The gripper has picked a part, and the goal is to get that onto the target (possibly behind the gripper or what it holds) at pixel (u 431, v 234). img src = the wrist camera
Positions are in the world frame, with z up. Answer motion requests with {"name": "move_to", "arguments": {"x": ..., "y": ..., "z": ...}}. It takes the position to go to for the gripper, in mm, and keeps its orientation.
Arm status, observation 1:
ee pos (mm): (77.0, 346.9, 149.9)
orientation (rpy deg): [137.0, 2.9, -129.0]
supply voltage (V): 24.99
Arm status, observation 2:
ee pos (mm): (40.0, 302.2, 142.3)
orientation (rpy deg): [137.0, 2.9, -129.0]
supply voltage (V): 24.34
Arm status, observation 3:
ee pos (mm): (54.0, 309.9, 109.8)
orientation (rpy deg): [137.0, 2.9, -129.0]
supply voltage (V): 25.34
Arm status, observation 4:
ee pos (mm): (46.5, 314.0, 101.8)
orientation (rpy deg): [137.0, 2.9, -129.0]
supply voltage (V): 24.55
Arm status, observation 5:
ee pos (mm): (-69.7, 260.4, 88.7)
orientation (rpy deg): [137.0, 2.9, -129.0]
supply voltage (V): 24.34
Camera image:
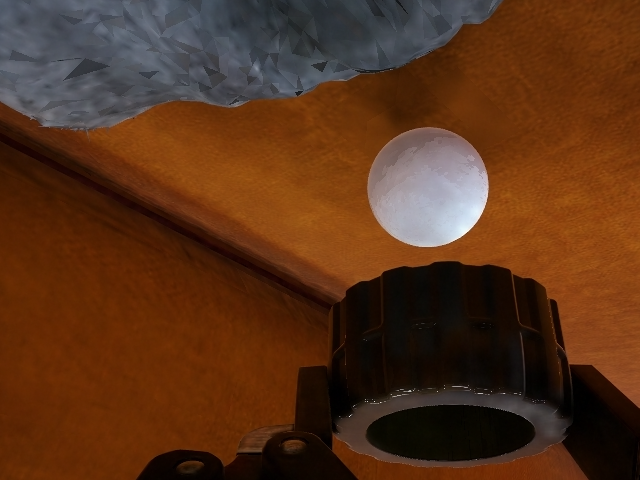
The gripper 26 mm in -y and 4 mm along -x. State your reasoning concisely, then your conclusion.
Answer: Now at (-69.7, 260.4, 88.7)
Move by (-4.0, -26.0, 0.0)
x: -69.7 - 4.0 = -73.7
y: 260.4 - 26.0 = 234.4
z: 88.7 + 0.0 = 88.7
So: {"name": "move_to", "arguments": {"x": -73.7, "y": 234.4, "z": 88.7}}
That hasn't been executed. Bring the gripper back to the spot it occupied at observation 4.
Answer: {"name": "move_to", "arguments": {"x": 46.5, "y": 314.0, "z": 101.8}}
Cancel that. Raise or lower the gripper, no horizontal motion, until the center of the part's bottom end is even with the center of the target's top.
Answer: {"name": "move_to", "arguments": {"x": -69.7, "y": 260.4, "z": 61.0}}
